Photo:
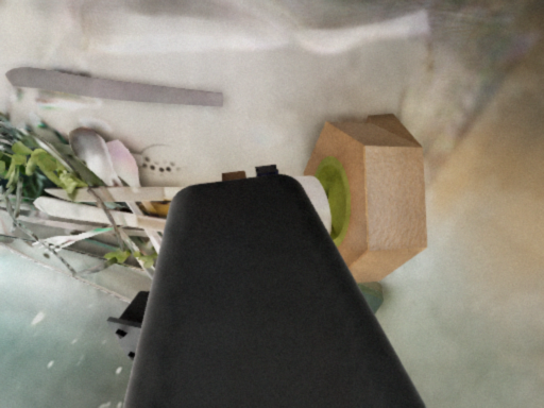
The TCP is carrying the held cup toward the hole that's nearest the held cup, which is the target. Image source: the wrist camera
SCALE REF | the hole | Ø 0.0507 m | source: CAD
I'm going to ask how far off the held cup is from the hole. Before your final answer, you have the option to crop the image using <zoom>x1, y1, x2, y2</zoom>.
<zoom>210, 140, 380, 310</zoom>
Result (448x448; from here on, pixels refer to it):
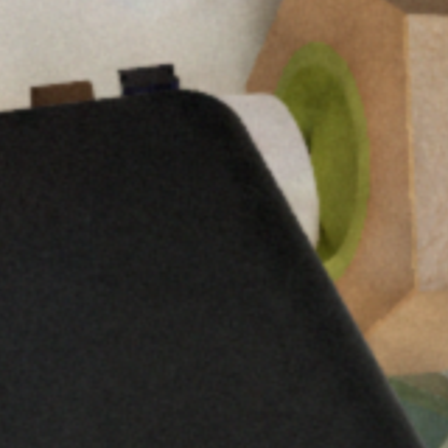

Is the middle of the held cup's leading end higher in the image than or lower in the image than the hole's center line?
lower

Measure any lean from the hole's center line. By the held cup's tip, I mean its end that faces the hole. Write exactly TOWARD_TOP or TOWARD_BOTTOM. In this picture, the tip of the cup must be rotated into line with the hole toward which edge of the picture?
TOWARD_BOTTOM

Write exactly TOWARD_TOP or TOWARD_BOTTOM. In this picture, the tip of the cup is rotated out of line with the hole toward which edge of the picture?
TOWARD_TOP
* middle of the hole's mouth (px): (310, 164)
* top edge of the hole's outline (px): (308, 63)
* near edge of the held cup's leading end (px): (317, 181)
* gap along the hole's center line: 9.1 mm
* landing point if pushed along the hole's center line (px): (316, 180)
